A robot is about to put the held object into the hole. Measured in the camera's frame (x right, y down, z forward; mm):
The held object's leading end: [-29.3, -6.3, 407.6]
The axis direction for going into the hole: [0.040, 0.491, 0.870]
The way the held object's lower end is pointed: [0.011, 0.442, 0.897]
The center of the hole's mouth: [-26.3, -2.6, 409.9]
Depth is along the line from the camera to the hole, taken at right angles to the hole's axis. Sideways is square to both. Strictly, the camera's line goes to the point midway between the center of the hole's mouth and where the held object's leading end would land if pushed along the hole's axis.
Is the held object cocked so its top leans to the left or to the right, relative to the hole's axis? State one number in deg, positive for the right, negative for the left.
1.0
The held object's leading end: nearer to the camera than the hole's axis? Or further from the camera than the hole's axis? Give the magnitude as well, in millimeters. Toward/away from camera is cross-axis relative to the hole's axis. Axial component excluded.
Further, 2.6 mm
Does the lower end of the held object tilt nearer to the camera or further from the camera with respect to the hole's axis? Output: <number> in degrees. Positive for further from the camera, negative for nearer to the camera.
3.4
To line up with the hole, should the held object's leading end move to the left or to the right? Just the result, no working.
Right
